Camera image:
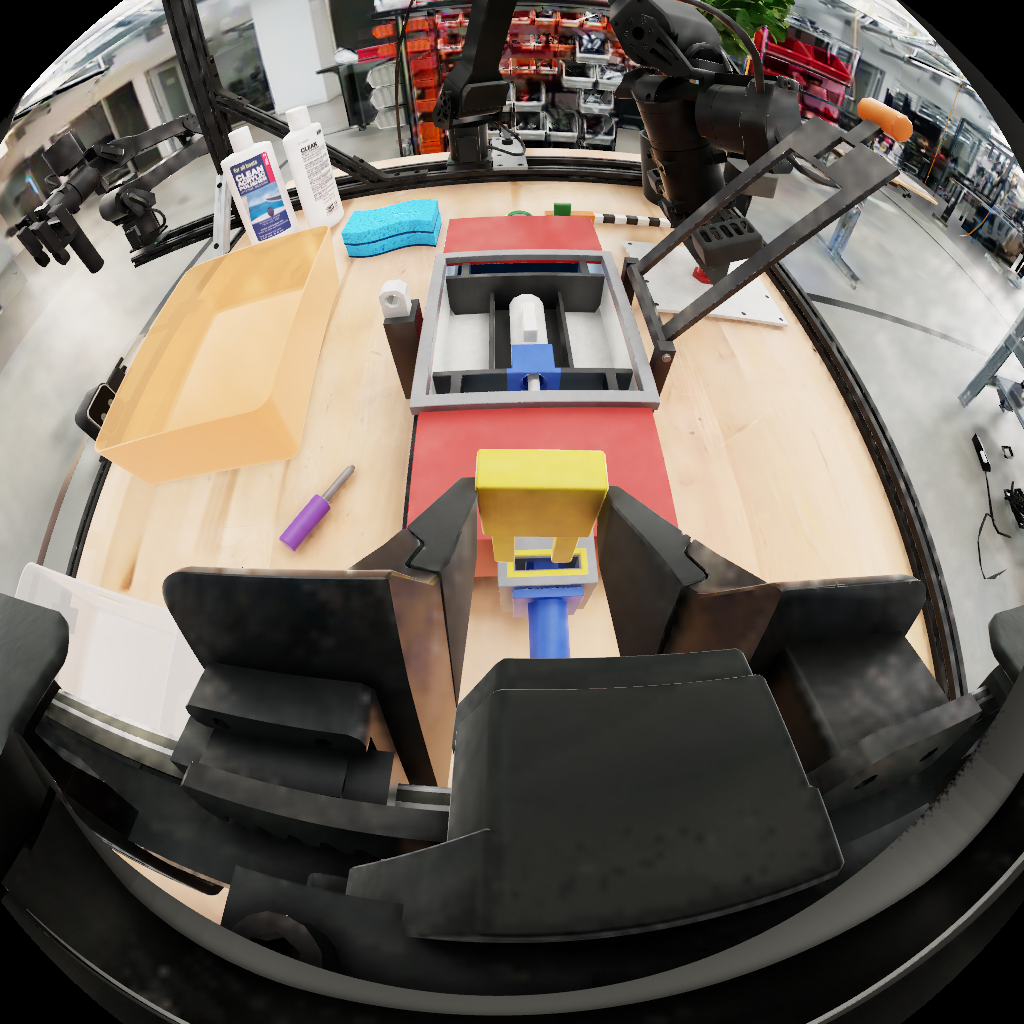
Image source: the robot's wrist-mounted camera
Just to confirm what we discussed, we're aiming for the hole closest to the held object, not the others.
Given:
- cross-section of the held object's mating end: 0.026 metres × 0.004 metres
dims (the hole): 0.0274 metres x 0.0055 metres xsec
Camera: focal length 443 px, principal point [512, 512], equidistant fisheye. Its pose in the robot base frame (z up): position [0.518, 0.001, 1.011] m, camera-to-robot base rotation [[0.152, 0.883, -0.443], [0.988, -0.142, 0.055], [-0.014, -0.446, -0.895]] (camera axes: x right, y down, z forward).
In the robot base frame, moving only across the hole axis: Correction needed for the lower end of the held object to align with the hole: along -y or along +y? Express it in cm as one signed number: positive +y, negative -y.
0.87

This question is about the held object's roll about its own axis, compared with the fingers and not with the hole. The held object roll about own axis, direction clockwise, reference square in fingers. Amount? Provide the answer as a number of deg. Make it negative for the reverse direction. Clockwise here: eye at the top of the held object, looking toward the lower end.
0

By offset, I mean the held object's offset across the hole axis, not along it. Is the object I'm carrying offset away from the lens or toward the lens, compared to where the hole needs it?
It's offset toward the lens.

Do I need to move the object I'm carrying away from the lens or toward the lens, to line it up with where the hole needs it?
I need to move it away from the lens.

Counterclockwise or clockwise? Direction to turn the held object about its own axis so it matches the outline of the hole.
Counterclockwise

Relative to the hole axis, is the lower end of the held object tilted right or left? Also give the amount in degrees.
0°

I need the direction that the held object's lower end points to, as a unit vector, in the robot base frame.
[-0.01, -0.01, -1.00]

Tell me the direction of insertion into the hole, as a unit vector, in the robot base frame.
[0.00, 0.00, -1.00]

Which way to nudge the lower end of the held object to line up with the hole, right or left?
Right

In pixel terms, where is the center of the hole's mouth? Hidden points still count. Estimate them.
[547, 562]

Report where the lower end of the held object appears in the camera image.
[532, 560]

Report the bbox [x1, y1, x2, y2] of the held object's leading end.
[497, 556, 567, 564]

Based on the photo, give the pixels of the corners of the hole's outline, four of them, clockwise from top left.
[513, 556], [580, 553], [581, 568], [513, 570]

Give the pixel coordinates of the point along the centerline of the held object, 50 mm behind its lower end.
[539, 490]

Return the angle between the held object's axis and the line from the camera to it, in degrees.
20°

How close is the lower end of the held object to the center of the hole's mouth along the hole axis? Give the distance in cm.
3.01 cm

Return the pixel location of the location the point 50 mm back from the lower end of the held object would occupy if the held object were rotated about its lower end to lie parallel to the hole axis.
[538, 490]

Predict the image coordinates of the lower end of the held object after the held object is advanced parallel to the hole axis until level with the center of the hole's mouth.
[530, 585]
